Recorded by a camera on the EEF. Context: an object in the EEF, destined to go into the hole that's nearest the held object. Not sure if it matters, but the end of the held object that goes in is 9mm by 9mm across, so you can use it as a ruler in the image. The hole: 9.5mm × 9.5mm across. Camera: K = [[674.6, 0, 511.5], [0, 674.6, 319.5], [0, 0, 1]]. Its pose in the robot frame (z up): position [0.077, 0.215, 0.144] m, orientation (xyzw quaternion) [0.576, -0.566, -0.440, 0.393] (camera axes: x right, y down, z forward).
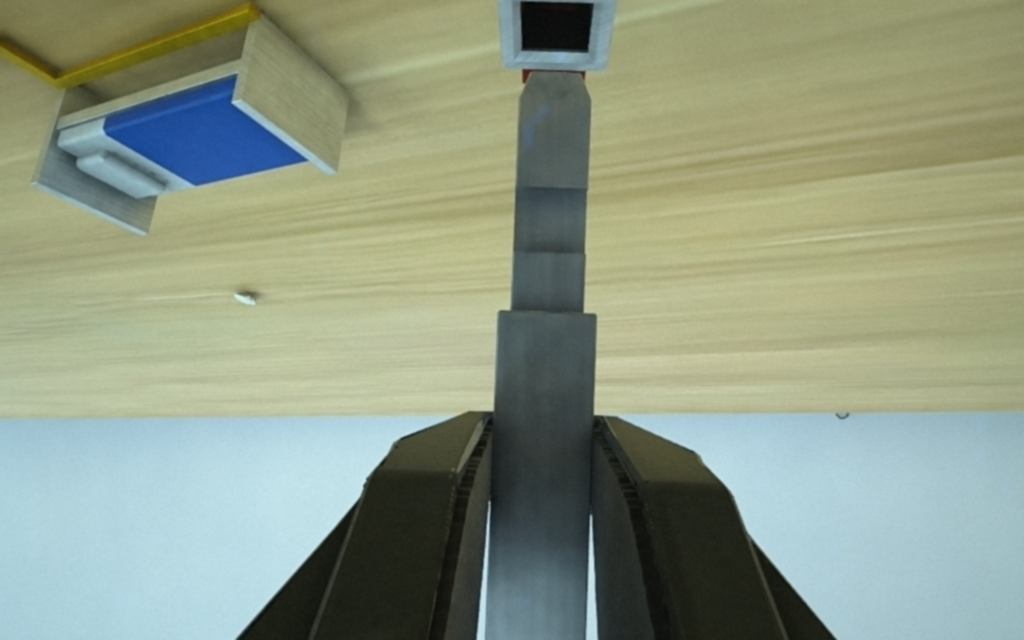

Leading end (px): x=554, y=80
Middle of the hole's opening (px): x=555, y=33
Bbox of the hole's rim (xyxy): [516, 3, 597, 60]
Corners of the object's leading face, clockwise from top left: x=526, y=68, x=585, y=69, x=580, y=91, x=527, y=90
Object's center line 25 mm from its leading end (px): x=547, y=272
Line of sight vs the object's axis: 69°
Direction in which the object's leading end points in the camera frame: [0.04, -1.00, 0.03]
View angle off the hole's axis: 49°
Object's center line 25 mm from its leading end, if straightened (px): x=546, y=258
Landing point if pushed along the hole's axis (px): x=557, y=34

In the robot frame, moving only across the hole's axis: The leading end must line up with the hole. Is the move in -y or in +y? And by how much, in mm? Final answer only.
0.2 mm +y

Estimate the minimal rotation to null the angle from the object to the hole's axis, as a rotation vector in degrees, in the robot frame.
[-1, 16, 0]

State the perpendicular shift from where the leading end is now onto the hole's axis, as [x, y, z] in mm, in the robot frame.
[0.0, 0.2, 0.0]

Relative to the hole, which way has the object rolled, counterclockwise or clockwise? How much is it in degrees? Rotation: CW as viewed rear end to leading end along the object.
1° clockwise

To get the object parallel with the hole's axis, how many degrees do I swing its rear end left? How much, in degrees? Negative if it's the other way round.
+1

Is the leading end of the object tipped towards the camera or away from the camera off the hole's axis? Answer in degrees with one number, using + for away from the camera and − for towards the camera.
-16
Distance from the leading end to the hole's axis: 0.2 mm
